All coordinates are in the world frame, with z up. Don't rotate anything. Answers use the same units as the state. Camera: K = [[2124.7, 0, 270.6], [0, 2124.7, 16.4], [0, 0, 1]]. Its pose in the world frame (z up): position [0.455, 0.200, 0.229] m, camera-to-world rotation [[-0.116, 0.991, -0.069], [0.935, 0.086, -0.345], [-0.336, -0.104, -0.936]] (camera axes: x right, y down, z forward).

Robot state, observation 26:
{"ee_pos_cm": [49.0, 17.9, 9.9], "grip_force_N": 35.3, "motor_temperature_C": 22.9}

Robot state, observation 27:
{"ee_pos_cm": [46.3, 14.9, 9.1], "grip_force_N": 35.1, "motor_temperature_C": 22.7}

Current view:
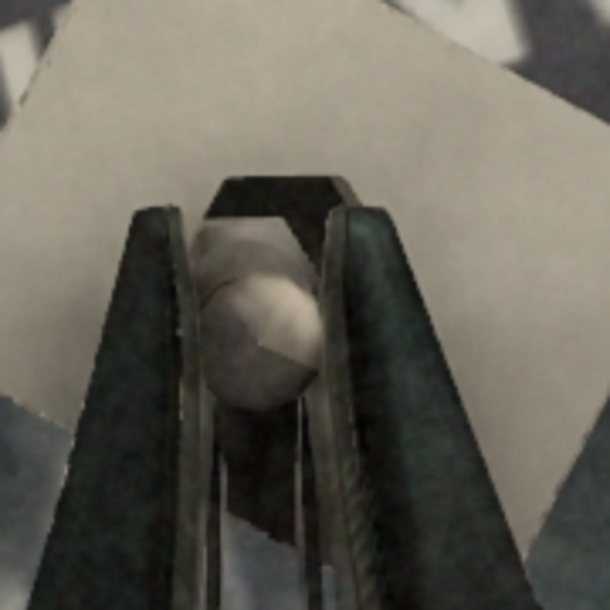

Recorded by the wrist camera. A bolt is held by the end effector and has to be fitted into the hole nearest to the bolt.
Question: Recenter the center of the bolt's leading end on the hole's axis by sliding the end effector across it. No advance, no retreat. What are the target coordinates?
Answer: [46.2, 15.2, 9.0]

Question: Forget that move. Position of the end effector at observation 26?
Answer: [49.0, 17.9, 9.9]

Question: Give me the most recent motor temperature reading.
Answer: 22.7 C

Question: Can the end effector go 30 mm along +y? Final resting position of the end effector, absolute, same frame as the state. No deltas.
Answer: [46.3, 17.9, 9.1]
